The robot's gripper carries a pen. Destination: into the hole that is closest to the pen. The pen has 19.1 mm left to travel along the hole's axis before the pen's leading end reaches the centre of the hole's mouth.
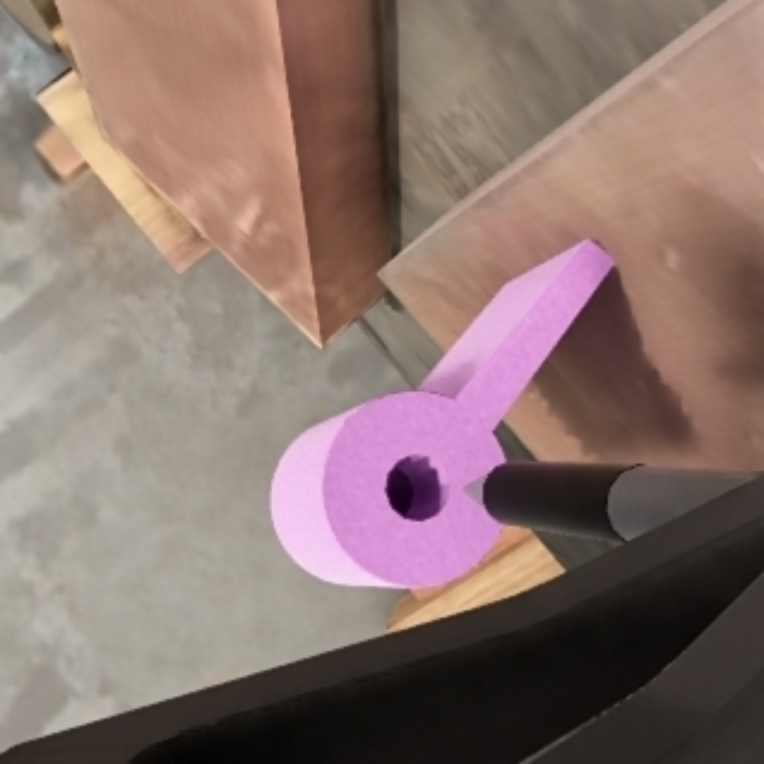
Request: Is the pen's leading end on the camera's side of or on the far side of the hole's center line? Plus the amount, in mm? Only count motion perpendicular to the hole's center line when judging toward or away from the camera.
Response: Far side, 0.9 mm
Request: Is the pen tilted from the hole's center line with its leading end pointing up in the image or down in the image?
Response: Up
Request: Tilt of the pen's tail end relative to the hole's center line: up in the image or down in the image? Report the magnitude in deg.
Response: Down, 6°
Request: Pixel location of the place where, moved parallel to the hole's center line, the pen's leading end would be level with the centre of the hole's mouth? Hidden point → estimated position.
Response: (425, 496)
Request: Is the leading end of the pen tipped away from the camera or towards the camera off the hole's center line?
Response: Towards
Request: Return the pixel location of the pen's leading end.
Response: (466, 489)
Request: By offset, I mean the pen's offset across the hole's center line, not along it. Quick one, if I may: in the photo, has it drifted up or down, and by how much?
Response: Down, 1.3 mm
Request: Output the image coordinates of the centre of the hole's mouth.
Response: (417, 487)
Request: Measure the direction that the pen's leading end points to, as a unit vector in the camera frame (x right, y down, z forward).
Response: [-0.39, 0.07, 0.92]
